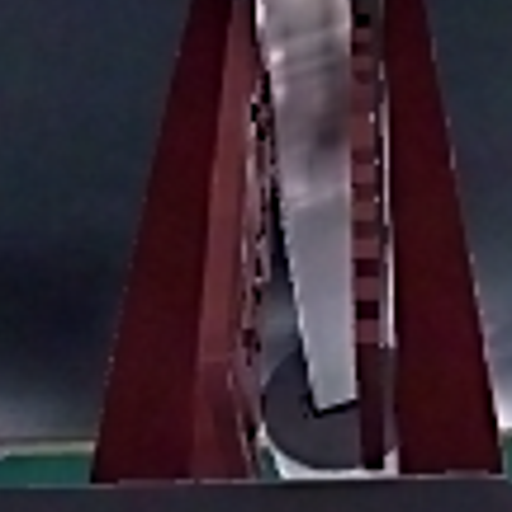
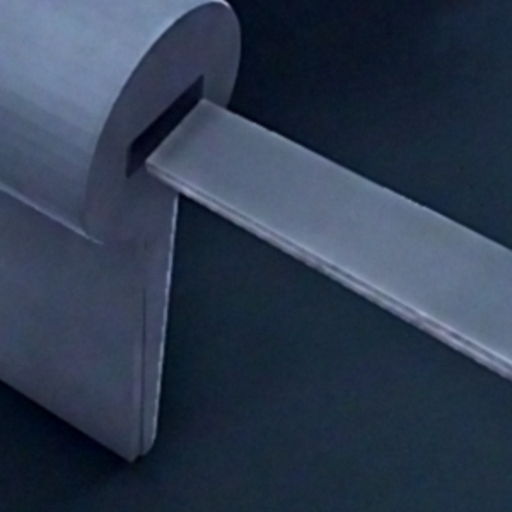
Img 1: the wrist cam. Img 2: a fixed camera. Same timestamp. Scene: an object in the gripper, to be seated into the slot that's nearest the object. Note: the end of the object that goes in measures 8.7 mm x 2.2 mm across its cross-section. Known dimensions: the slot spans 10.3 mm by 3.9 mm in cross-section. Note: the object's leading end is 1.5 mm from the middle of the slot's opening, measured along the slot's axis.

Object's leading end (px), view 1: (342, 395)
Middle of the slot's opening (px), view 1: (340, 400)
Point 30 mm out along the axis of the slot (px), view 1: (311, 282)
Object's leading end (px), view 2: (175, 135)
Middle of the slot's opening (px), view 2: (165, 126)
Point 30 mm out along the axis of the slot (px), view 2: (471, 284)
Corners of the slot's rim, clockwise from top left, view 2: (131, 144), (200, 77), (197, 109), (130, 175)
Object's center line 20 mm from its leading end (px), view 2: (367, 239)
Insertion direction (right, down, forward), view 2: [-0.76, -0.47, 0.45]
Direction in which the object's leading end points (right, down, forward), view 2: [-0.71, -0.48, 0.52]
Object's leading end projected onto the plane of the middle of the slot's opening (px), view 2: (161, 128)
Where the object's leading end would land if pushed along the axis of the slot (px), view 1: (344, 400)

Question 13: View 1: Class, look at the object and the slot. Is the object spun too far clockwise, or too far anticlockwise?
anticlockwise

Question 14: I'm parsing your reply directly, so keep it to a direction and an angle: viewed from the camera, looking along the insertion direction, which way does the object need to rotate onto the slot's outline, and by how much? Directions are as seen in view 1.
clockwise 11°

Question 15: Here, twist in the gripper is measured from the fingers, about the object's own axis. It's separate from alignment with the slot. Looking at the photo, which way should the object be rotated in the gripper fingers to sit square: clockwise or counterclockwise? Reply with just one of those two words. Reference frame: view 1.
clockwise

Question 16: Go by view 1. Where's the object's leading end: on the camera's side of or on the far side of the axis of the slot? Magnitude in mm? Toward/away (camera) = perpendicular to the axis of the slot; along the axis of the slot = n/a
0.2 mm to the camera's side

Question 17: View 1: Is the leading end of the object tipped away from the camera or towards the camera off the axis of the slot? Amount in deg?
3 deg away

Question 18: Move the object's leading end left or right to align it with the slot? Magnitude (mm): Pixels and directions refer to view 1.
0.5 mm left

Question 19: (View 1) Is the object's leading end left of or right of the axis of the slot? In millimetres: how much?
0.5 mm right

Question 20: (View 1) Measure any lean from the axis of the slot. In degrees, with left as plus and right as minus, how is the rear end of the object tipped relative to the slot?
-4°

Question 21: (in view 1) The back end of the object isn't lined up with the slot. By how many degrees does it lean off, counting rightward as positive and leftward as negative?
+4°
